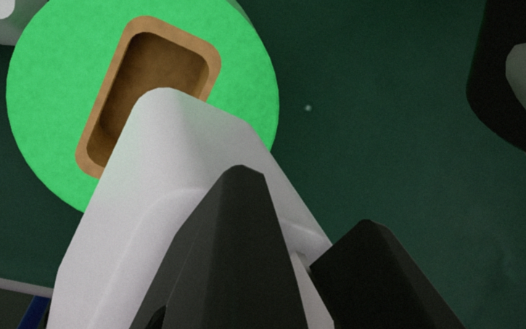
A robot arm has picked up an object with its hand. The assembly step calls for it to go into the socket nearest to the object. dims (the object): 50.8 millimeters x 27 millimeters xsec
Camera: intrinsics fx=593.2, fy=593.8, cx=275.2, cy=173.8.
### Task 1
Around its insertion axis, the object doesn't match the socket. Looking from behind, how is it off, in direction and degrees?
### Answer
Clockwise by 2°
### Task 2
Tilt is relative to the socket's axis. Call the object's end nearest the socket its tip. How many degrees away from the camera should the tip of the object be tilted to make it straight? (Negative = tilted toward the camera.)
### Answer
-3°
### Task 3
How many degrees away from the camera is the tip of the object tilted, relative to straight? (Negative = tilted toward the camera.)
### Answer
3°
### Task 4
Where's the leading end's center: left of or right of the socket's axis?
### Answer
Right
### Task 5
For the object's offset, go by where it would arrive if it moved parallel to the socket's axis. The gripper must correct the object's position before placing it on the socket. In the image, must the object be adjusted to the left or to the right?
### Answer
To the left
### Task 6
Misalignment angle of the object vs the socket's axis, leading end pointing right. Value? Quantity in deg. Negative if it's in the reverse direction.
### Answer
-6
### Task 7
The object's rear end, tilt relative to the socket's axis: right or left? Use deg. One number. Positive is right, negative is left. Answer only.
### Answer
6
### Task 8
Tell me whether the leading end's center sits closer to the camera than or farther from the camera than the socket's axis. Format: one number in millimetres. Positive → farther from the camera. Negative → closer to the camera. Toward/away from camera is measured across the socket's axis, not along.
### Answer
-10.3
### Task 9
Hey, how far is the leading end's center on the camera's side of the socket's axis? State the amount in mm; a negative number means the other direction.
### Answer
10.3
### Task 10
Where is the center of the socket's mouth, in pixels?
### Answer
[147, 111]
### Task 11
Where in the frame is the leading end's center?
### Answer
[157, 212]
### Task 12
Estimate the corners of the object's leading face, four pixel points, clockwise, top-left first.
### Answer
[147, 75], [269, 131], [166, 328], [46, 293]
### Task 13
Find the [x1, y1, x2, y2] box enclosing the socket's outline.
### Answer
[80, 24, 215, 187]
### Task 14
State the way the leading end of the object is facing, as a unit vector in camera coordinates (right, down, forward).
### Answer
[-0.23, -0.36, 0.90]
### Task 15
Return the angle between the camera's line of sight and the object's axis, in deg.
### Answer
25
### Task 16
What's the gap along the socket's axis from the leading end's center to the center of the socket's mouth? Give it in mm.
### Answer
98.9 mm
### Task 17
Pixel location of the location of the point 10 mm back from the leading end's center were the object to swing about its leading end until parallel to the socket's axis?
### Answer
[154, 236]
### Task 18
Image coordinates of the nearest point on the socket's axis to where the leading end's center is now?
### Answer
[114, 250]
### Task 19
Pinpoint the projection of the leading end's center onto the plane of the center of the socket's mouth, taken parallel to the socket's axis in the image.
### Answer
[172, 88]
